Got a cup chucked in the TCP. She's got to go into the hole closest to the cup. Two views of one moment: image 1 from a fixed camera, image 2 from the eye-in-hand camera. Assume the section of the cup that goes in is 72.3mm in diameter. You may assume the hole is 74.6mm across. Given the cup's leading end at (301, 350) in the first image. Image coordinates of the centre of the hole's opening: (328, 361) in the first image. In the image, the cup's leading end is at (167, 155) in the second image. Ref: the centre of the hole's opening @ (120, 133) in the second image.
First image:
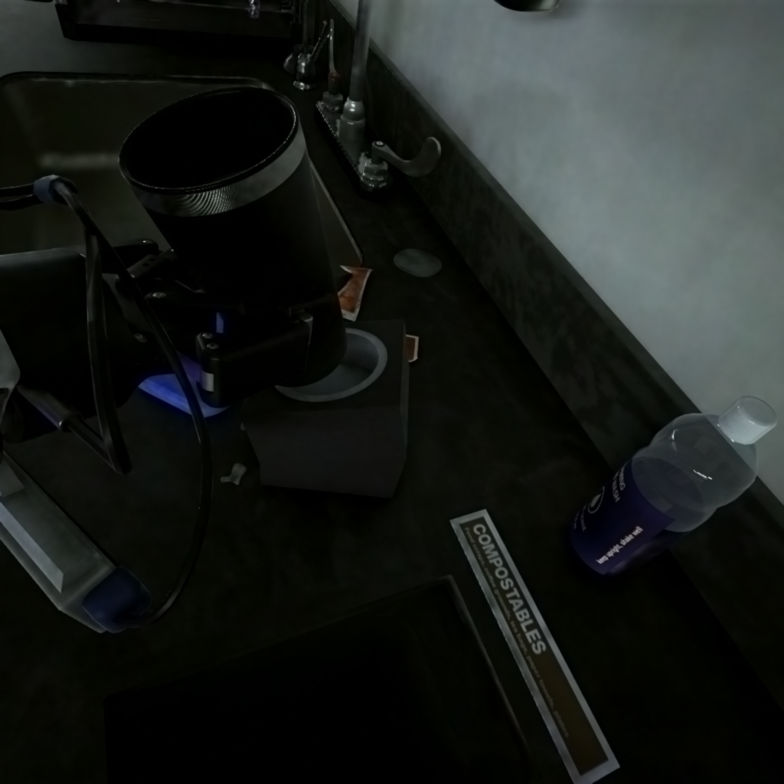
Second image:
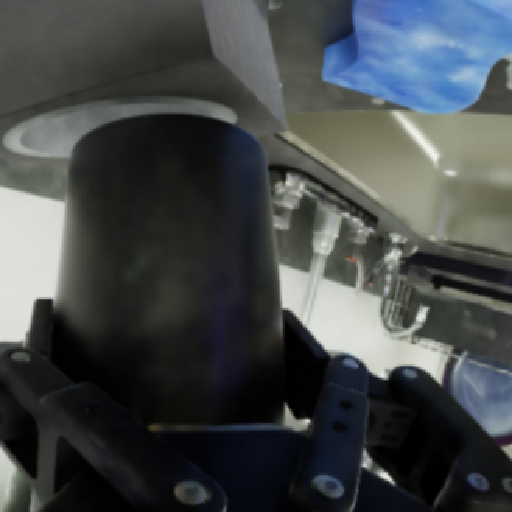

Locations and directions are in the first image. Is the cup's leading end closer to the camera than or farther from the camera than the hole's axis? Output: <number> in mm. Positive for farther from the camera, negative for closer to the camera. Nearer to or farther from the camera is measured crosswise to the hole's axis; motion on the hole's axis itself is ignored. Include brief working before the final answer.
The first image: leading end at (301, 350), hole at (328, 361)
The second image: leading end at (167, 155), hole at (120, 133)
Let g be the gap along the axis, d the offset away from the first image's camera, and s the offset to the right in the first image
s ≈ -17.0 mm
In the first image it looks 12.6 mm out along the axis: 0.8 g + 0.59 d + 0.02 s = 12.6
In the second image it looks 16.0 mm across the axis (right is positive): 0.71 d - 0.7 s = 16.0
Solving: g = 11.9 mm, d = 5.8 mm
=> 5.8

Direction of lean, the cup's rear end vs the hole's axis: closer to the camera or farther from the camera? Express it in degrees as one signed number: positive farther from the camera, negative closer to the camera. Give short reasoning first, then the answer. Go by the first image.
If it were straight, the cup would be seen about 55° from end-on
It's seen about 42° from end-on
Its rear end leans 55 - 42 = 13° closer to the camera, so its leading end points farther from the camera
=> -13

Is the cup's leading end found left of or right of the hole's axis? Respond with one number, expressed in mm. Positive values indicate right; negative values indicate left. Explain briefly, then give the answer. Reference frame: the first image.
Leading end at (301, 350), hole at (328, 361)
Gap along the axis ≈ 11.8 mm
Pushed straight in, it lands at (305, 362)
Its miss has a component of 23.0 px left
Scale that way ≈ 1.36 px/mm
Offset = 23.0 / 1.36 = 16.9 mm
=> -16.9

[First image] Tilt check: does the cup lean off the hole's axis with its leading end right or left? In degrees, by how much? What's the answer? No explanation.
Right, 5°
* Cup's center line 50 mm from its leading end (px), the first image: (281, 302)
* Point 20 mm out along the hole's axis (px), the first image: (323, 339)
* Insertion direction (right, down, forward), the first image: [0.11, 0.75, 0.66]
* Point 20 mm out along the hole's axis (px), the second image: (126, 185)
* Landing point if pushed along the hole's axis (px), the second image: (163, 123)
